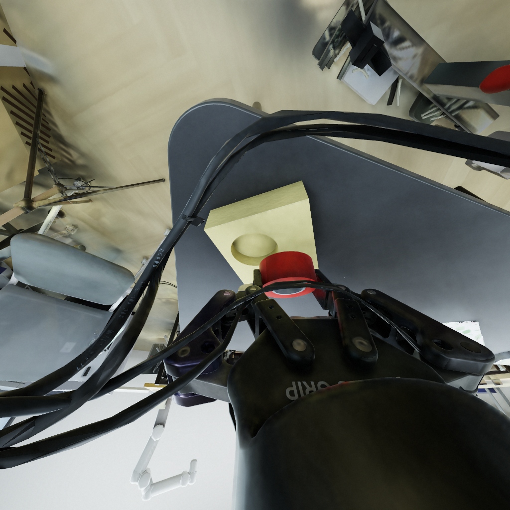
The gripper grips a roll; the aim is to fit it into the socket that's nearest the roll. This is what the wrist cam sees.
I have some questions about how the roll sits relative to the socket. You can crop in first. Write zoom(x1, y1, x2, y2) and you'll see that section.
zoom(190, 110, 390, 310)
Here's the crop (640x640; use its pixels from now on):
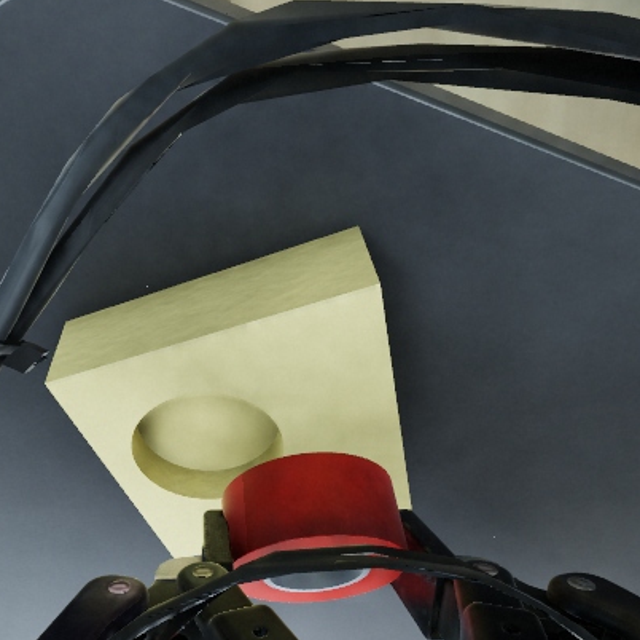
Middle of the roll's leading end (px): (305, 497)
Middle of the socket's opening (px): (207, 451)
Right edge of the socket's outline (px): (283, 447)
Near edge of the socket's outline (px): (199, 393)
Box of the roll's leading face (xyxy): [221, 451, 391, 533]
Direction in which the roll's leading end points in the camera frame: [-0.03, -0.85, 0.53]
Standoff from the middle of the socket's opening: 24.9 mm
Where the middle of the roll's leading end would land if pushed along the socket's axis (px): (297, 439)
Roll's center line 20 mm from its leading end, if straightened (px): (312, 553)
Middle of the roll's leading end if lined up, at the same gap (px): (205, 508)
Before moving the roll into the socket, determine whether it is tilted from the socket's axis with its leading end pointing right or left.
Left
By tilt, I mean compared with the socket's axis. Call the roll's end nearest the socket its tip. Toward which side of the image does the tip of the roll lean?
Left
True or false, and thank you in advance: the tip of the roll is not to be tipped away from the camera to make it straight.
False
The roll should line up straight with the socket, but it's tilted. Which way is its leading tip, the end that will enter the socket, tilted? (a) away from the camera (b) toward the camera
b
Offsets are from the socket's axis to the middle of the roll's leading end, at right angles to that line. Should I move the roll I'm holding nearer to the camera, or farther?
I should move it farther.
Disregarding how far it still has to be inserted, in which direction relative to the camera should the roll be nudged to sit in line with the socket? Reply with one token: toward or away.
away
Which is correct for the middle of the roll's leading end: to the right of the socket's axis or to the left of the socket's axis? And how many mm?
Right, 30.9 mm
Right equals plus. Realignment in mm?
-30.9 mm
